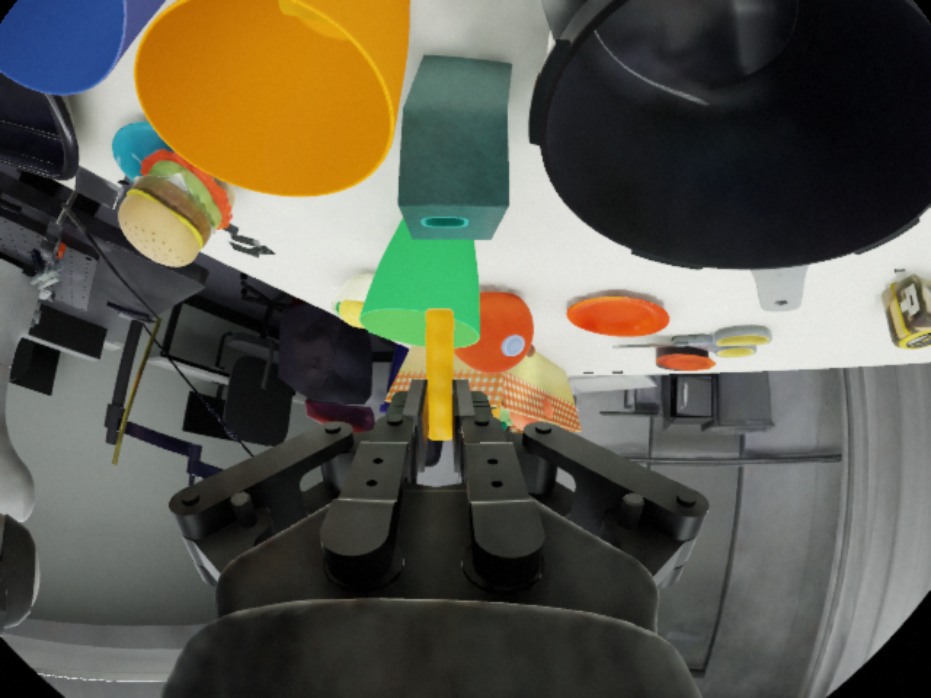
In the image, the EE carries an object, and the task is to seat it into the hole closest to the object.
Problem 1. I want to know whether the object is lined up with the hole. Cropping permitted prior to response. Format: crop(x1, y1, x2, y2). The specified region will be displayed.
crop(260, 170, 520, 430)
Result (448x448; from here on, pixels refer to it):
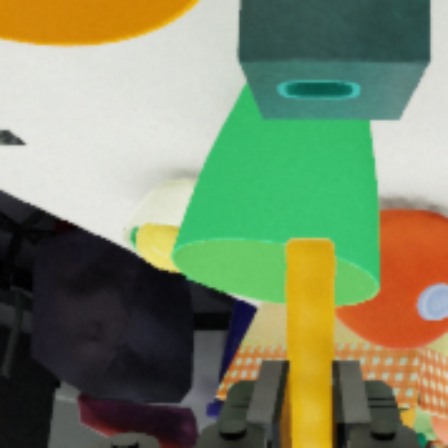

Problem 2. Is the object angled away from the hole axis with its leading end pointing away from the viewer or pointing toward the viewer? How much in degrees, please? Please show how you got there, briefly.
If it were straight, the object would be seen about 88° from end-on
It's seen about 96° from end-on
Its back end leans 96 - 88 = 8° away from the viewer, so its leading end points toward the viewer
Answer: 8° toward

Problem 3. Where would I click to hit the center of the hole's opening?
(319, 90)

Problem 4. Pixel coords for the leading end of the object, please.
(310, 239)

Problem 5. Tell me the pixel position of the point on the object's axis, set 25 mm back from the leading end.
(310, 344)

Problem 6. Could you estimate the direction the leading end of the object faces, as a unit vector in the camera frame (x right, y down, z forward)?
[0.01, -0.98, -0.20]

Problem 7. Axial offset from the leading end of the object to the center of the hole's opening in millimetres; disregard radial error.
34.3 mm

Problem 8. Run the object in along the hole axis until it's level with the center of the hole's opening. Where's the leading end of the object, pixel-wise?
(311, 94)

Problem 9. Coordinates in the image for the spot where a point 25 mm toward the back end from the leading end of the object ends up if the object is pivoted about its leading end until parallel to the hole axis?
(309, 347)
